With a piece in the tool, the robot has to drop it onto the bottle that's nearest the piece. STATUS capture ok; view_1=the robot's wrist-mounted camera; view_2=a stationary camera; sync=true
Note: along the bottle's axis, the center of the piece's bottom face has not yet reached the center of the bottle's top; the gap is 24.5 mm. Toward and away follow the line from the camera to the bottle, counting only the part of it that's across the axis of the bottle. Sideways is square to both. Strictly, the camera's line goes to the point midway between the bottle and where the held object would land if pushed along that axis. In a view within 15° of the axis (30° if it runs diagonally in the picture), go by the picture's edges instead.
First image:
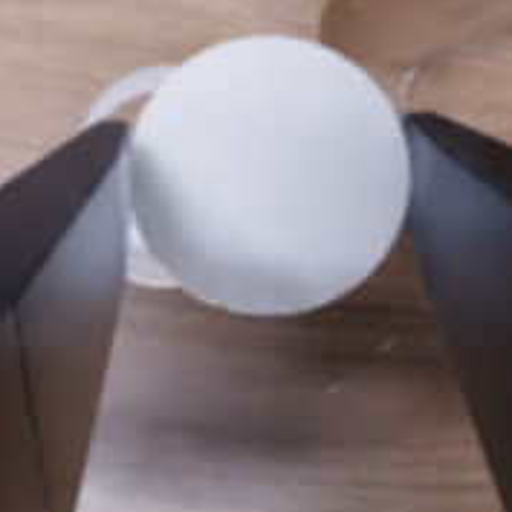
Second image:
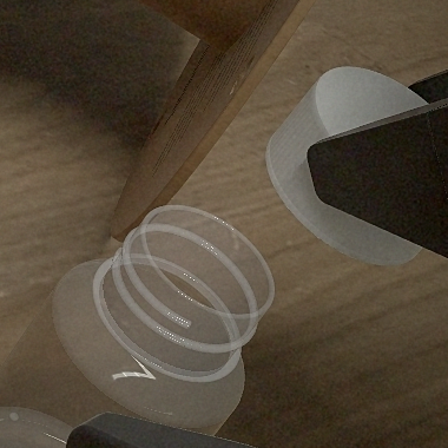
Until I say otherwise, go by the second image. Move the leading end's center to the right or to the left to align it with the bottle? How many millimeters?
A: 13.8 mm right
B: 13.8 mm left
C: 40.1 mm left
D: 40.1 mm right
B

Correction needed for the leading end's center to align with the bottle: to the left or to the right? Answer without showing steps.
left

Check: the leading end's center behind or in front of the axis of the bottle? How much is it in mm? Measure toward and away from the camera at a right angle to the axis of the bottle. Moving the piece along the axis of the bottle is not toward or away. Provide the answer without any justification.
behind, 10.4 mm

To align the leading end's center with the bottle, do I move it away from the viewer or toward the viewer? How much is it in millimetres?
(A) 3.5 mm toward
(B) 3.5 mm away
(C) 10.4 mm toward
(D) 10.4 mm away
C

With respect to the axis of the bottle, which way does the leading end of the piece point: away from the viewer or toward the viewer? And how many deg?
away, 1 degree

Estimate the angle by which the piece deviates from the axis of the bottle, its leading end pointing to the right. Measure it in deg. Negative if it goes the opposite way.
-2

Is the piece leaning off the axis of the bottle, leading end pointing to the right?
no
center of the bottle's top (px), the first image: (167, 146)
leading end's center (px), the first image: (258, 187)
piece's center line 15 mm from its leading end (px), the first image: (269, 174)
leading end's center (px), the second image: (344, 194)
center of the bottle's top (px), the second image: (209, 259)
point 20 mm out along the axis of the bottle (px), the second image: (259, 190)
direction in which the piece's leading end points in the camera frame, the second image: [-0.47, 0.65, 0.60]
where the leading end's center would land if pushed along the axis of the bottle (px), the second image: (281, 277)
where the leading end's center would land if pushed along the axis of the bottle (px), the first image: (241, 209)

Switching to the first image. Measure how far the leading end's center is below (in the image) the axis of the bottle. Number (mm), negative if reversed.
11.2

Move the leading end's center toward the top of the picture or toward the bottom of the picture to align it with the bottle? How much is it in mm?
up, 11.2 mm
